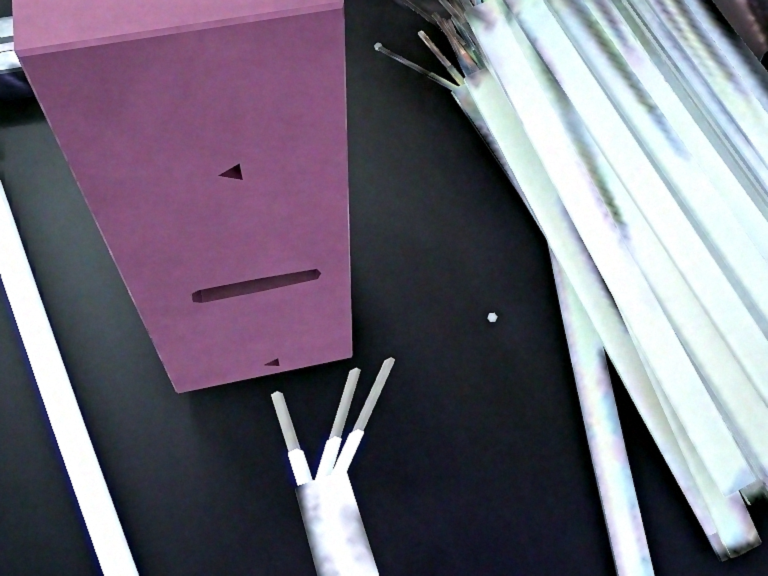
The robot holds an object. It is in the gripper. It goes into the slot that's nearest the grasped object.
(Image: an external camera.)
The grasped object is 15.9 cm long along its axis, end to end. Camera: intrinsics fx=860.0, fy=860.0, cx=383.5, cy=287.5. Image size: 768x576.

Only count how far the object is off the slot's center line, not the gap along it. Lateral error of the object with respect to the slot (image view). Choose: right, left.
Right
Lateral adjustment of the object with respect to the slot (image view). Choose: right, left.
Left
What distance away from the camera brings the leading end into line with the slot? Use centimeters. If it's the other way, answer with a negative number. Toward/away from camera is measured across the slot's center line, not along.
0.43
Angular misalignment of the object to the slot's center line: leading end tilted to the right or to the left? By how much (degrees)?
Left, 5 degrees
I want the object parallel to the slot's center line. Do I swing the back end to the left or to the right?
Left
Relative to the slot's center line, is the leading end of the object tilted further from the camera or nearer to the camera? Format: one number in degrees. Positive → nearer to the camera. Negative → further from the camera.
-13
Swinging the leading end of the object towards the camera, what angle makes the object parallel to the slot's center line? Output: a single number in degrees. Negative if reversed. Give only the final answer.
13
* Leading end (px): (334, 377)
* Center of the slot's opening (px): (257, 285)
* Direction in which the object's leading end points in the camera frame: [-0.32, -0.69, 0.65]
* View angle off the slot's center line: 59 degrees
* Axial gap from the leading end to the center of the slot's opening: 2.47 cm
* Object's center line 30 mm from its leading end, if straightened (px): (372, 543)
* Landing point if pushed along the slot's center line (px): (307, 263)
